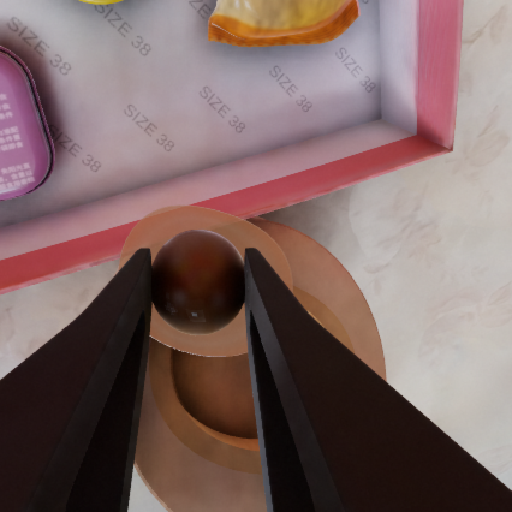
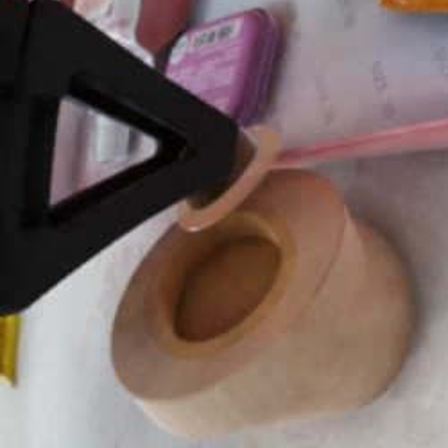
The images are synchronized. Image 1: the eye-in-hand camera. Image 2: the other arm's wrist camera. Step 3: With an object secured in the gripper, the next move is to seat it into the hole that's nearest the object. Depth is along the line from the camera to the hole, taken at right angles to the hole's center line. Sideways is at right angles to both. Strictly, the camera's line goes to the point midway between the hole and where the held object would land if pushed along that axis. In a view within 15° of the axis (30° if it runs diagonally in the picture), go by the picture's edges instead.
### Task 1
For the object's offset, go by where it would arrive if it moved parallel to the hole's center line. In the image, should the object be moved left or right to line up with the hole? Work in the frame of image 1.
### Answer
Right

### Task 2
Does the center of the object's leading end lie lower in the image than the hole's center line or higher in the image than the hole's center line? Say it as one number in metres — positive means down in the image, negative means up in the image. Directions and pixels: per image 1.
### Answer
-0.0233

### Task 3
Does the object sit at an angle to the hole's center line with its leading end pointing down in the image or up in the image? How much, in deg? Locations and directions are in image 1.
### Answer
up, 6°

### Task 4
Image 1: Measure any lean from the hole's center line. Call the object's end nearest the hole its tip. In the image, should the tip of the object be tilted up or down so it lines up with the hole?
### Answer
down

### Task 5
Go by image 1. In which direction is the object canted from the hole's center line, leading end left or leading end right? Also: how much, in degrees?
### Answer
right, 12°

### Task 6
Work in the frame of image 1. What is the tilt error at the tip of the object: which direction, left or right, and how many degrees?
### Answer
Right, 12°
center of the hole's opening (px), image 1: (257,360)
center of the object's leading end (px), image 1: (204,274)
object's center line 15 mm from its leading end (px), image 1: (204,278)
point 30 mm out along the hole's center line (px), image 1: (300,380)
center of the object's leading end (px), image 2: (229,175)
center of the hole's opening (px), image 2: (218,271)
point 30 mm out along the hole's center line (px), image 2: (172,196)
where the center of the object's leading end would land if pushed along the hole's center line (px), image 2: (242,199)
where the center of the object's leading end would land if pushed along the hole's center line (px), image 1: (197,276)

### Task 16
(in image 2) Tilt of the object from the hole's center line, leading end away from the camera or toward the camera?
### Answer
toward

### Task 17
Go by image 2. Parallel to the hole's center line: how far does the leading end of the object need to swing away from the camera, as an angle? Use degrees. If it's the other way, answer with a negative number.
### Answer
10

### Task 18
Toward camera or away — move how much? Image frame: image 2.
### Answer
24.0 mm toward the camera.

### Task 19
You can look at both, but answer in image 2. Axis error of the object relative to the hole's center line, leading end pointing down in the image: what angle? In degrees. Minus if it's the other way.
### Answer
-9

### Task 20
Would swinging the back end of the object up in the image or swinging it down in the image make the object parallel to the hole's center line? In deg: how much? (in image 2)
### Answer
up, 9°
